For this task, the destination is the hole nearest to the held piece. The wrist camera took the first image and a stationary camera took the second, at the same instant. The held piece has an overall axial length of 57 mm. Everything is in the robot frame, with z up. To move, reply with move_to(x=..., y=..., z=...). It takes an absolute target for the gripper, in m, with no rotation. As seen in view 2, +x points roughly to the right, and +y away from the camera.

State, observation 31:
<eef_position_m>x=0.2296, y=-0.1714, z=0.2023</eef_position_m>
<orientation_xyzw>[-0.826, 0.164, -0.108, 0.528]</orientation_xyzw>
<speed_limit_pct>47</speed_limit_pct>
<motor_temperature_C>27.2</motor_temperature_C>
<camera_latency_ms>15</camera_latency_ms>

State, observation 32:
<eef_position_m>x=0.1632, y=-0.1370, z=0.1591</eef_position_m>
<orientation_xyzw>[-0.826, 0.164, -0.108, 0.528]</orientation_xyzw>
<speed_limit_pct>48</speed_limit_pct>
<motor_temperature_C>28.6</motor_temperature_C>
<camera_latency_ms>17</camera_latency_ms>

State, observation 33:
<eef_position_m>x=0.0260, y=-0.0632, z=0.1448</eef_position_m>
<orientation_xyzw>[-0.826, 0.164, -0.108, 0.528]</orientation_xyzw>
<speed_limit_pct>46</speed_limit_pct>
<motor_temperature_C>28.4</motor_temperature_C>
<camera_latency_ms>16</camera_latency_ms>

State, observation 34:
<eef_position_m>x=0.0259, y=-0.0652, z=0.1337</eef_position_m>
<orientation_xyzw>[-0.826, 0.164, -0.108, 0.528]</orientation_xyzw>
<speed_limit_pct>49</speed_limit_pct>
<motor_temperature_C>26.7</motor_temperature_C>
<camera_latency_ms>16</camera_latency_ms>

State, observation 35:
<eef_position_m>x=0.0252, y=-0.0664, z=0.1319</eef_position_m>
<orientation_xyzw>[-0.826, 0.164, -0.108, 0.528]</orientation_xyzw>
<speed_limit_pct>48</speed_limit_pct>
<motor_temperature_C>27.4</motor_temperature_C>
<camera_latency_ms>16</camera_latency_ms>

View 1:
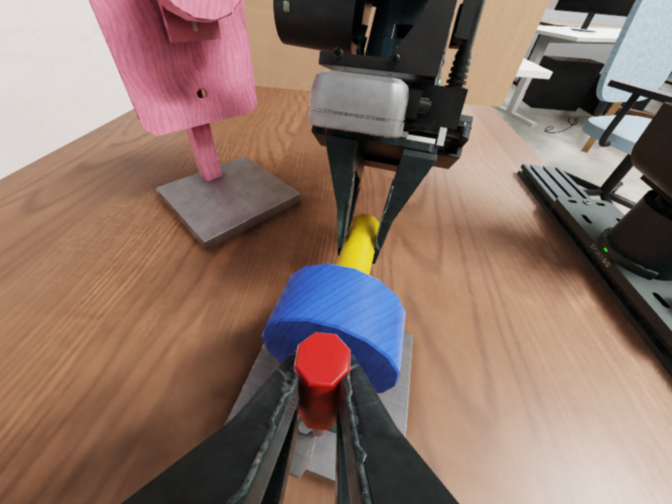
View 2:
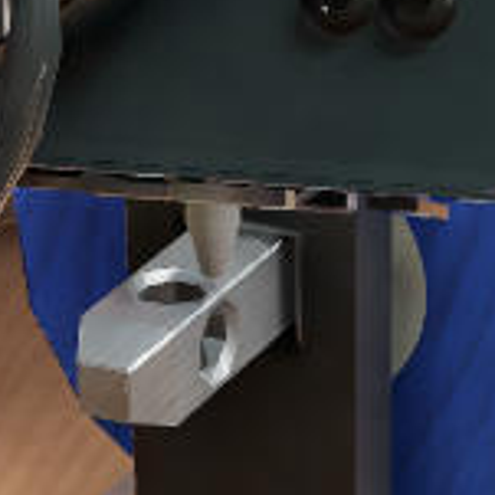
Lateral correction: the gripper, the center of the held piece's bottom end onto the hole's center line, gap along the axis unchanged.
move_to(x=0.0215, y=-0.0606, z=0.1319)
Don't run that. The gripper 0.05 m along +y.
move_to(x=0.0252, y=-0.0164, z=0.1319)
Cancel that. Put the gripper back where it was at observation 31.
move_to(x=0.2296, y=-0.1714, z=0.2023)
